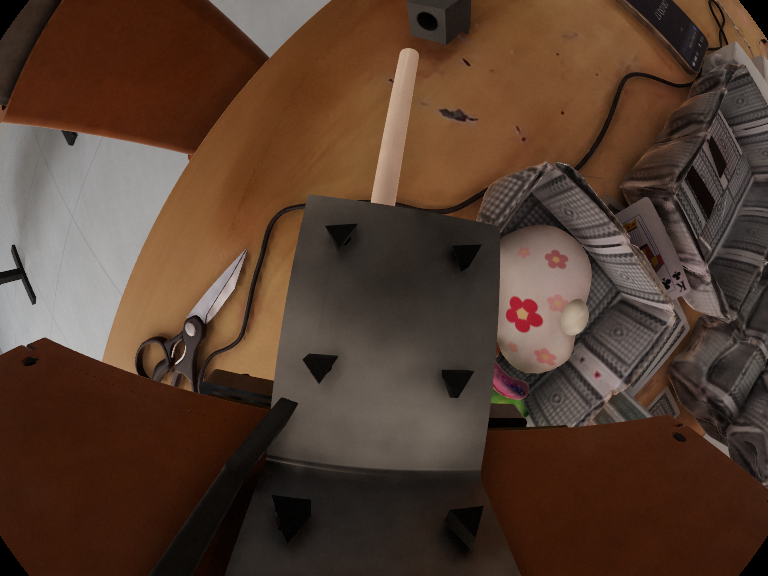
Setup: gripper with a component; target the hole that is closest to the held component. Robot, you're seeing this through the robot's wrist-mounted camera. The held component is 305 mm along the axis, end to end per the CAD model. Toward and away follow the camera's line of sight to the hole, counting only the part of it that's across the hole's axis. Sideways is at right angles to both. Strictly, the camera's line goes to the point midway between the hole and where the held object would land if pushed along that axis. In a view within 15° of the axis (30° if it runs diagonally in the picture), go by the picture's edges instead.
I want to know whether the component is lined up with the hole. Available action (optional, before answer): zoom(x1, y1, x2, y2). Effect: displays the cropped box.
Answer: zoom(360, 0, 500, 140)
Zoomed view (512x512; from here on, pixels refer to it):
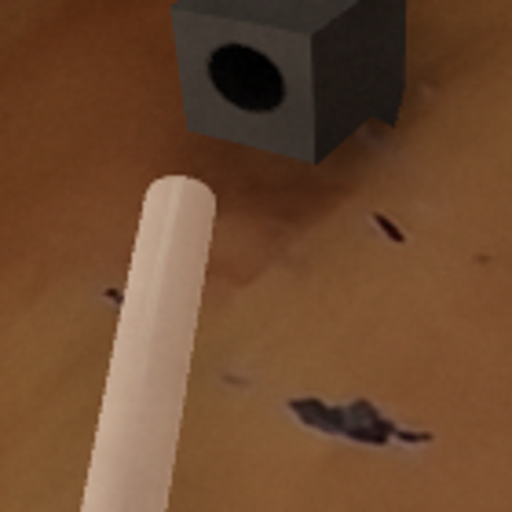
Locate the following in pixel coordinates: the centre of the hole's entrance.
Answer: x=246, y=78
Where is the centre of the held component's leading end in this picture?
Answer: x=180, y=199
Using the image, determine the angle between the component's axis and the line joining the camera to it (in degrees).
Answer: 43°
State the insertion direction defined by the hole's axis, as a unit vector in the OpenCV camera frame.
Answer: [0.56, -0.82, 0.10]
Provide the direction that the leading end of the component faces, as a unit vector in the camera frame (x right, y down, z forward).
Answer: [0.13, -0.99, 0.07]
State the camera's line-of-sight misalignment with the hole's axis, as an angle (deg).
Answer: 42°
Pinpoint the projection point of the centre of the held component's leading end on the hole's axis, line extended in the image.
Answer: x=137, y=165
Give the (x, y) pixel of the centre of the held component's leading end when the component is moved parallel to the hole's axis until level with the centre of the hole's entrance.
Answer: x=285, y=109
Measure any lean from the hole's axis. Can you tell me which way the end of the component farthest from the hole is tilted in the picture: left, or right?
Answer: Right
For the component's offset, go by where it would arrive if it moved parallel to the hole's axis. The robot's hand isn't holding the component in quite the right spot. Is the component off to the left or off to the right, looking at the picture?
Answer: It's off to the right.
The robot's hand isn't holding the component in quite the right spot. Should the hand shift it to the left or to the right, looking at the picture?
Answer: It should shift it to the left.
